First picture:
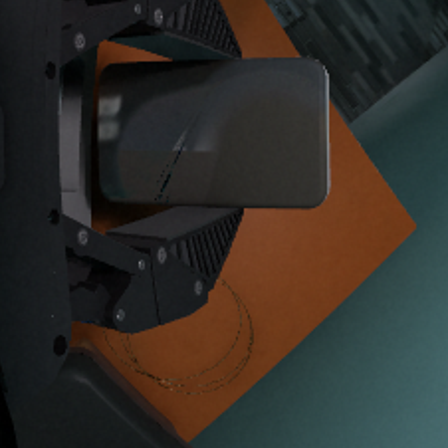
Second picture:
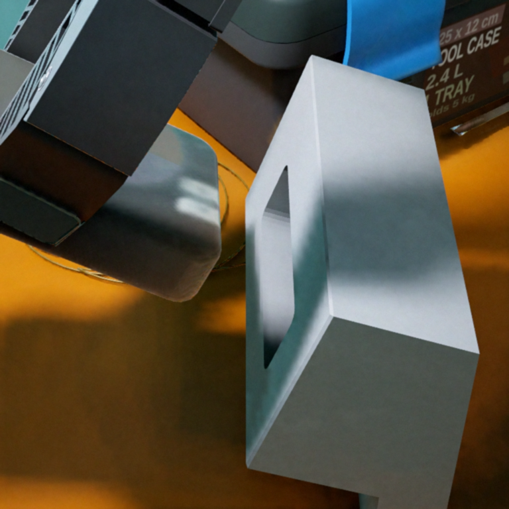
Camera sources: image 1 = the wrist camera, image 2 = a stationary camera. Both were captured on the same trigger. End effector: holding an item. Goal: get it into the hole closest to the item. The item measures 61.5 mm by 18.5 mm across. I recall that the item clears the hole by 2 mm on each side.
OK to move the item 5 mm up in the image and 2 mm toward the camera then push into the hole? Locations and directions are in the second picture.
Not yet. That move goes the wrong way. Swing the item's tail end 7° down in the image and 4° away from the camera, pivoting on its leading end. Roll it 7° clockwise, as seen from its tail end. Shift the item 5 mm down in the image and 2 mm toward the camera. Then push it straight in.
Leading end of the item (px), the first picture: (105, 132)
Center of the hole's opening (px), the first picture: (70, 122)
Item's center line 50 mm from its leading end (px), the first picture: (202, 133)
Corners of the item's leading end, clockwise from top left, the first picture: (97, 70), (116, 74), (116, 190), (97, 194)
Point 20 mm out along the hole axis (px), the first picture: (106, 122)
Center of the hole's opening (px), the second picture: (276, 261)
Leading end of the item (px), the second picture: (207, 223)
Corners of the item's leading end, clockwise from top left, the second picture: (220, 149), (225, 256), (194, 305), (193, 195)
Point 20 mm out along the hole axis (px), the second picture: (208, 243)
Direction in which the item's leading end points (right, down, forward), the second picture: [0.88, 0.37, 0.30]
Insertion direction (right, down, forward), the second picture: [0.94, 0.25, 0.23]
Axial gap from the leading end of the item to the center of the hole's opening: 21 mm
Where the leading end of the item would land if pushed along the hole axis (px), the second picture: (279, 242)
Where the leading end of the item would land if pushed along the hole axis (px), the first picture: (67, 132)

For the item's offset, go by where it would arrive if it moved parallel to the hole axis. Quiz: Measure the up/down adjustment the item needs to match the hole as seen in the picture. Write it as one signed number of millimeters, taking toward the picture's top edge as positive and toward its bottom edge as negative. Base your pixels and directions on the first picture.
+5 mm

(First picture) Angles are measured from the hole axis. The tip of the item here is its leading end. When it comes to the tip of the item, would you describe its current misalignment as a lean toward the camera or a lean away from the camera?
Away

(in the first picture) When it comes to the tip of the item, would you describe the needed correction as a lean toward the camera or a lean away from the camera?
Toward
